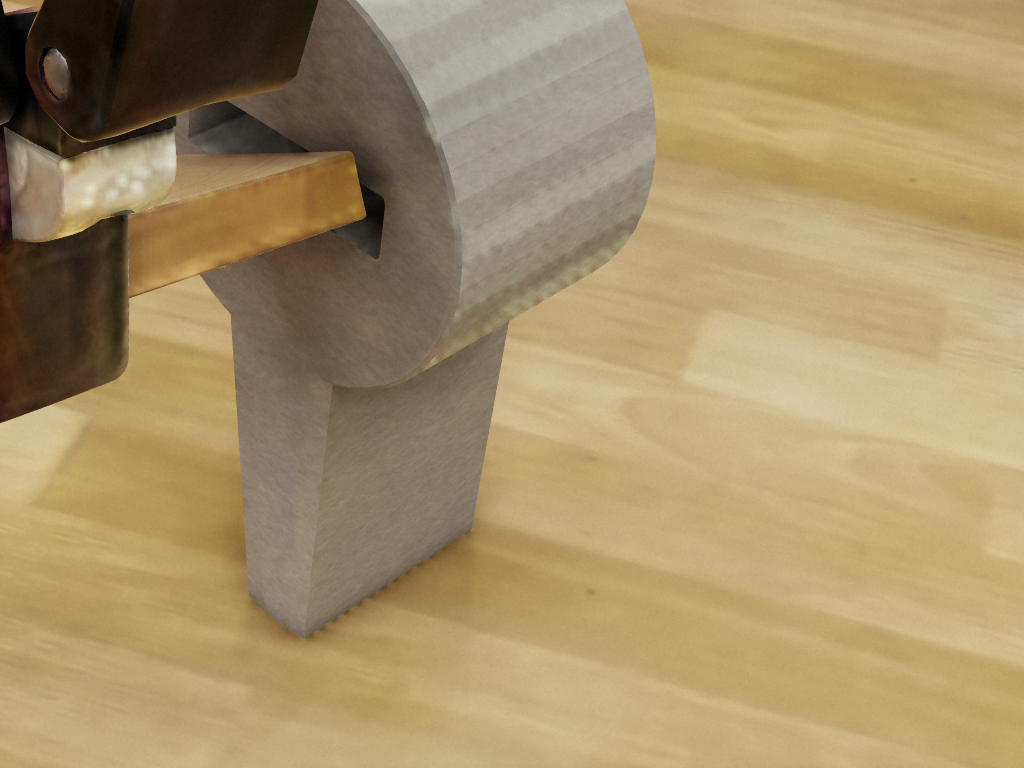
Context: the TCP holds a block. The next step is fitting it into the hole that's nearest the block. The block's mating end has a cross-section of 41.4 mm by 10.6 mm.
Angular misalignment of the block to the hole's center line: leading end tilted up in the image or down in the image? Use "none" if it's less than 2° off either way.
down

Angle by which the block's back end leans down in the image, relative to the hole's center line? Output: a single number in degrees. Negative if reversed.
-7

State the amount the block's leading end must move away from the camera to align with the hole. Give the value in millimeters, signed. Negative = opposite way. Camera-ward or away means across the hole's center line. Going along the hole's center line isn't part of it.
+3

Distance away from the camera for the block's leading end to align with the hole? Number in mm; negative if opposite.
+3

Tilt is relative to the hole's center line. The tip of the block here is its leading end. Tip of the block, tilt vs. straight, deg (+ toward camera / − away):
-4°

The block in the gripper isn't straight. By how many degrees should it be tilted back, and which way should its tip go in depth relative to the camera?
4°, tip toward the camera

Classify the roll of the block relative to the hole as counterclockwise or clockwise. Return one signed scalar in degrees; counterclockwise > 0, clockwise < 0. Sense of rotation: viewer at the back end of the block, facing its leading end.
+27

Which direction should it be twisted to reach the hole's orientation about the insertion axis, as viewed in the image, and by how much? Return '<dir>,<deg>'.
clockwise,27

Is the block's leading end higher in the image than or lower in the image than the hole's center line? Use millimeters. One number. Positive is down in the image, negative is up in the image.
+1

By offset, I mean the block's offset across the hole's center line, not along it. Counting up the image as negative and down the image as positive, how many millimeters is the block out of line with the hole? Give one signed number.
+1 mm
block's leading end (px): (275, 182)
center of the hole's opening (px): (282, 168)
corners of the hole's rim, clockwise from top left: (187, 75), (384, 198), (381, 264), (188, 140)
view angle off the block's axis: 52°
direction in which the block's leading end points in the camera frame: [0.68, -0.29, 0.67]
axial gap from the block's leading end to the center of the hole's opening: 4 mm
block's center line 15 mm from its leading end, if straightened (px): (195, 221)
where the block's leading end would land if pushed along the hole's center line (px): (296, 172)
